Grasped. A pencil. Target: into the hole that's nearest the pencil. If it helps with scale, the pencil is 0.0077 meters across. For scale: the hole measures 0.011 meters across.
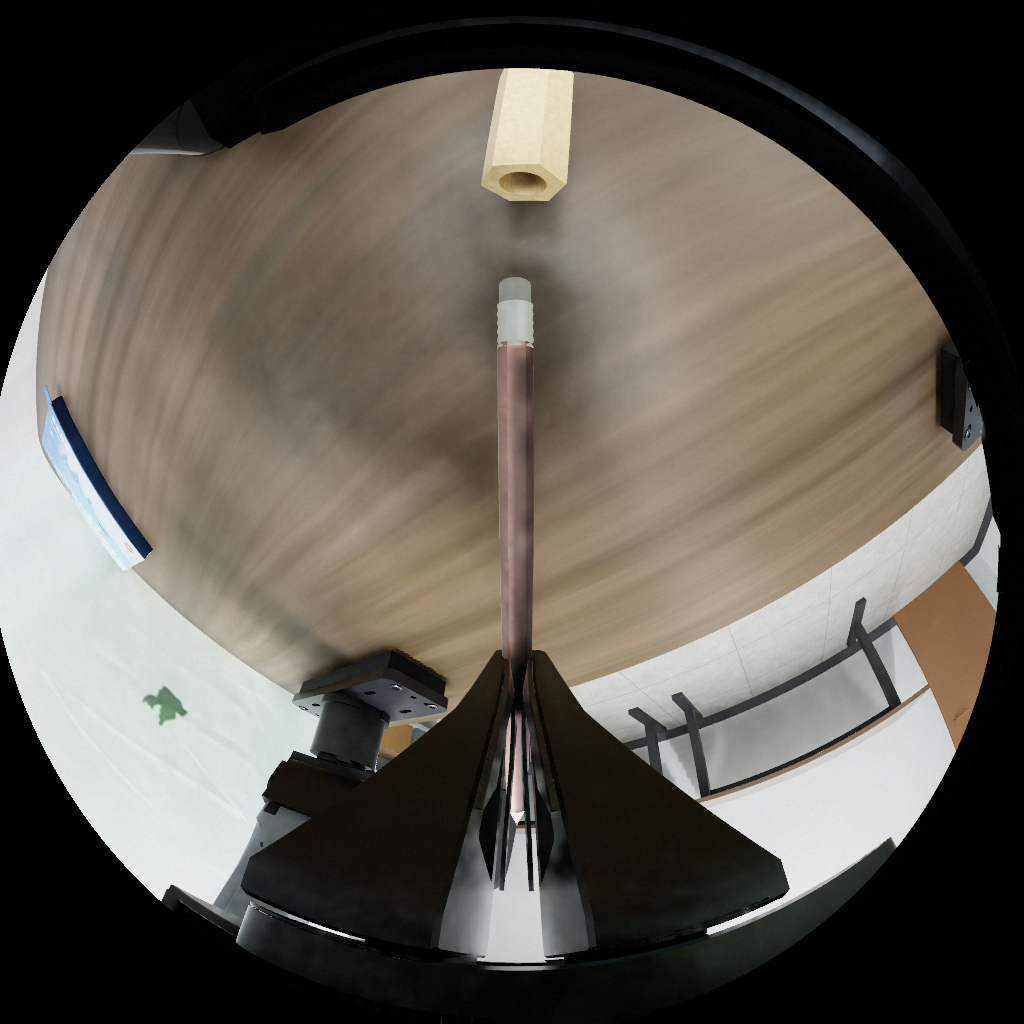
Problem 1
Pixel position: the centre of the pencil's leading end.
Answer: [514, 281]
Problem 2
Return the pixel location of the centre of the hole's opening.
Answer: [522, 183]
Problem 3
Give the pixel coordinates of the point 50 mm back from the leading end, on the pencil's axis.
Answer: [516, 505]
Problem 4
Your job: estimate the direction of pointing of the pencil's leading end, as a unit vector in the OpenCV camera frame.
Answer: [-0.01, -0.97, -0.23]
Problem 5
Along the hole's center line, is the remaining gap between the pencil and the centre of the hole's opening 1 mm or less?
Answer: no
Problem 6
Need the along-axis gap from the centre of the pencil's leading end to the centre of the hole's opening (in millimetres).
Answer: 27 mm
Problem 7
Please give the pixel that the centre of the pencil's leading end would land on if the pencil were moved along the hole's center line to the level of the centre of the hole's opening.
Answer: [525, 183]
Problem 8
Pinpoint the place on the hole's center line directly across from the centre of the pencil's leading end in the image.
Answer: [512, 281]
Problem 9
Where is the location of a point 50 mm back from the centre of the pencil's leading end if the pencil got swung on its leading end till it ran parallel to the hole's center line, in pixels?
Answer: [495, 499]
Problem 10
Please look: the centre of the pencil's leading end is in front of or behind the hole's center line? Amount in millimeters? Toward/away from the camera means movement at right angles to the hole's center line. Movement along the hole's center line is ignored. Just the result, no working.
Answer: 0 mm
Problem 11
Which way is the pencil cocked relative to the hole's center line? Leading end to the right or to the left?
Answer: left
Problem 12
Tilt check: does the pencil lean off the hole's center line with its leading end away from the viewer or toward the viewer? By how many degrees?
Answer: away, 5°
